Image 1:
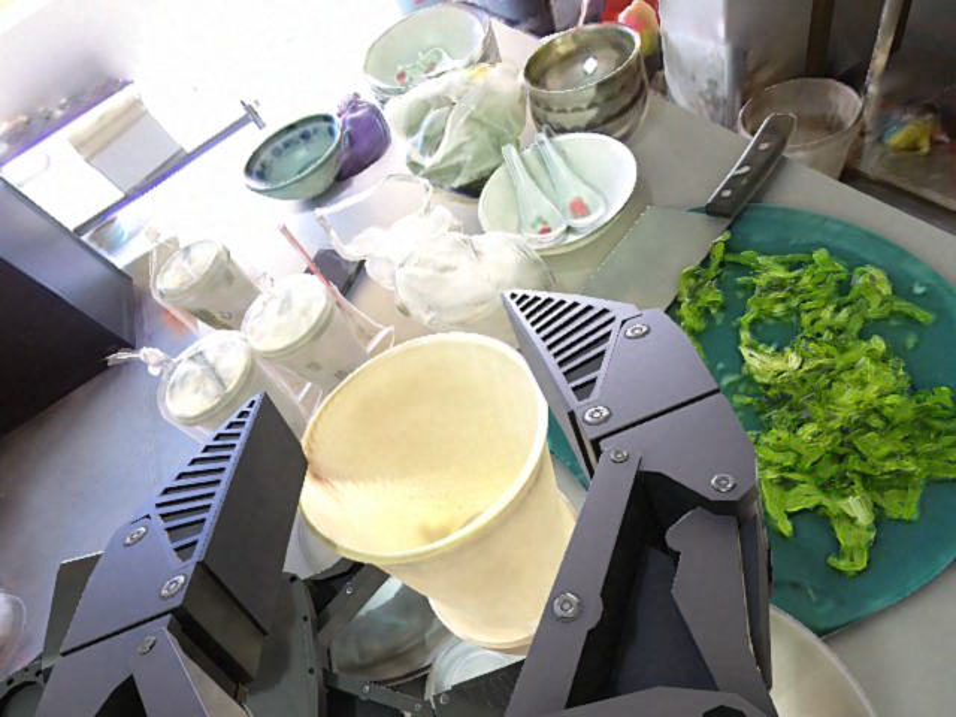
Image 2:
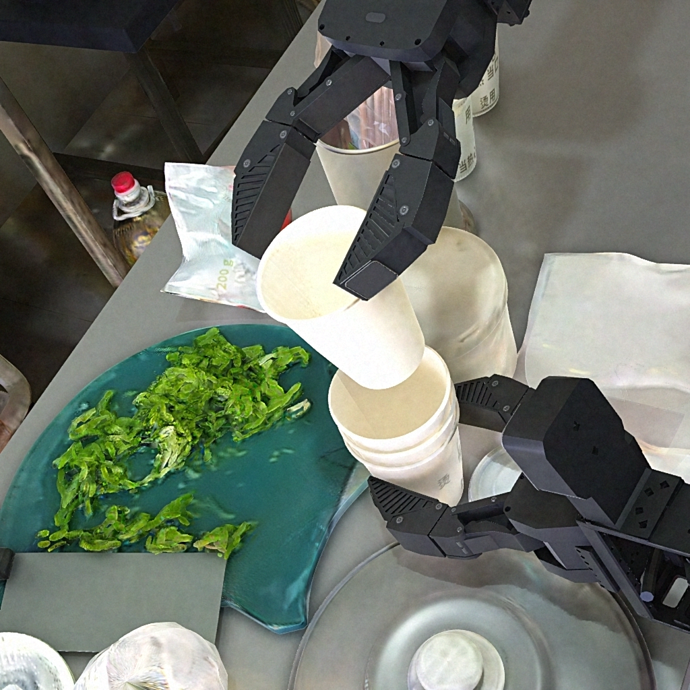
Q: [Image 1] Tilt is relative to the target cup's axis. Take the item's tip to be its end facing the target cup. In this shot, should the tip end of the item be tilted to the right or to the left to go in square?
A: It should be tilted to the right.
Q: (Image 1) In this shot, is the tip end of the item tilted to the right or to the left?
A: It's tilted to the left.
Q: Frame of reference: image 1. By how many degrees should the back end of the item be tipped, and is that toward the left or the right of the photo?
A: 2°, toward the left.
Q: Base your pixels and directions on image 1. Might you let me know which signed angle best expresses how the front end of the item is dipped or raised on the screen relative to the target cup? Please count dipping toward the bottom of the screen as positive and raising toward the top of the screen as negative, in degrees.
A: +9°
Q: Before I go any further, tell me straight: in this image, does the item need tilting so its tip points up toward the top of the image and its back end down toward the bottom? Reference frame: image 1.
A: Yes
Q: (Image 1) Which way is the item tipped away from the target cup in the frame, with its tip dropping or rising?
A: dropping
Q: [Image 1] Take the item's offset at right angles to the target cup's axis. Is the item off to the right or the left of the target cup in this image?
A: The right
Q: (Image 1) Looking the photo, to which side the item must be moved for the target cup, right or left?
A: Left
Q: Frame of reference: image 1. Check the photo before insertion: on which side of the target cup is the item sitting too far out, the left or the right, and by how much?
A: The right, 9 mm
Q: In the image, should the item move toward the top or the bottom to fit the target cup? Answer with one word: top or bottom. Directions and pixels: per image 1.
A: top
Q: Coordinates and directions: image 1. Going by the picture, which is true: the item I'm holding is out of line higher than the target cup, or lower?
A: lower
